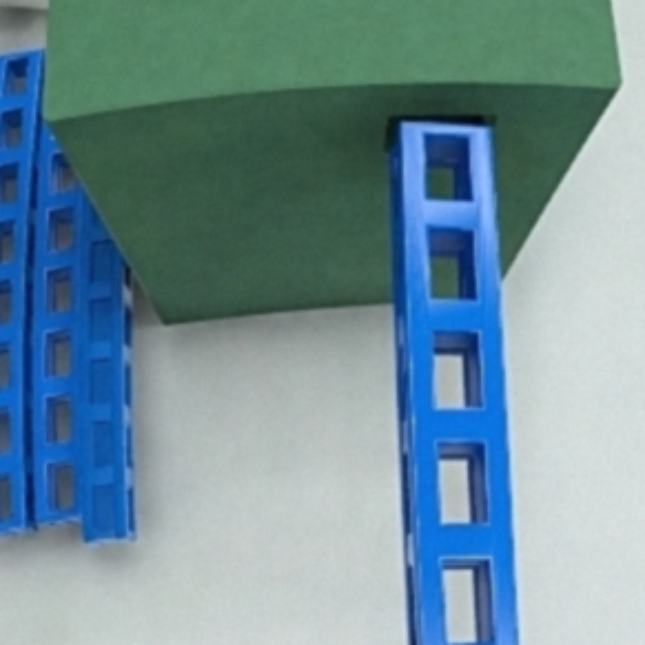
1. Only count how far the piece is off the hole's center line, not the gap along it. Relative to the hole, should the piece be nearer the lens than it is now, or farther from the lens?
Farther

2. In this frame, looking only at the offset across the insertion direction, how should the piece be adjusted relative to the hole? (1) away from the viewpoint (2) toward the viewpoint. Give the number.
1

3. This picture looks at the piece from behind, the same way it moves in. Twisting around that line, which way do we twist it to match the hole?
Counterclockwise.

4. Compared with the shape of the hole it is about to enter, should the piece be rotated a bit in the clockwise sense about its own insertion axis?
No

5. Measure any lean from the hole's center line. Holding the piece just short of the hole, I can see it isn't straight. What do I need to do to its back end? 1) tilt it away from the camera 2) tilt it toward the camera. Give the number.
1
